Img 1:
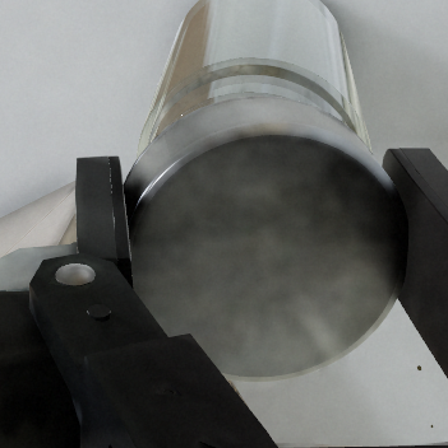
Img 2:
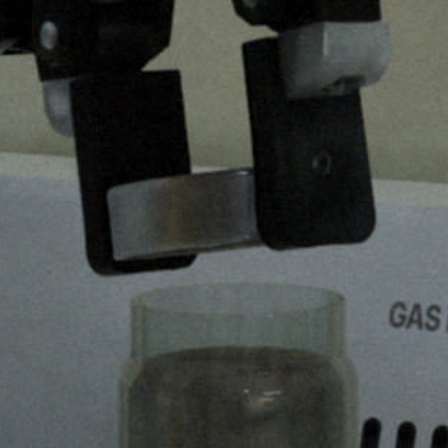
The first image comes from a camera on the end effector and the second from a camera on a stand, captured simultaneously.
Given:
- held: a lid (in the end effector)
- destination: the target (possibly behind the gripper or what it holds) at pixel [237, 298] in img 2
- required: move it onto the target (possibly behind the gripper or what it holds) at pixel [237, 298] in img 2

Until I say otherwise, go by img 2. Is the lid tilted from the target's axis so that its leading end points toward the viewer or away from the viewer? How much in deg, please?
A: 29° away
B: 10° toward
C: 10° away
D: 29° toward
B

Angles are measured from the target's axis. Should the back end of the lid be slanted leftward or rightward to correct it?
It should be slanted rightward.

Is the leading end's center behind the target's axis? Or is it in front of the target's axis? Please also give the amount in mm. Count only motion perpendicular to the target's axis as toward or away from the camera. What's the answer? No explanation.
0 mm
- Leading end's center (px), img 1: (251, 223)
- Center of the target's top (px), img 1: (250, 199)
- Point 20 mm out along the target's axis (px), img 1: (247, 250)
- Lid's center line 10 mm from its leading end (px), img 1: (262, 252)
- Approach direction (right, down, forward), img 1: [0.19, -0.29, 0.94]
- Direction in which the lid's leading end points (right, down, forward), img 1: [-0.01, -0.32, 0.95]
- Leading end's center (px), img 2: (237, 246)
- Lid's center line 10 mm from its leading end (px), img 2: (231, 191)
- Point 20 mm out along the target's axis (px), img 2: (237, 188)
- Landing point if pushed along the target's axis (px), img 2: (237, 298)
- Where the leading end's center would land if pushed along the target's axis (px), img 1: (252, 200)

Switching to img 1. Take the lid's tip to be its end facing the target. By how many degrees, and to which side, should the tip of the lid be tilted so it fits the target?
11° to the right

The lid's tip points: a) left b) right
a
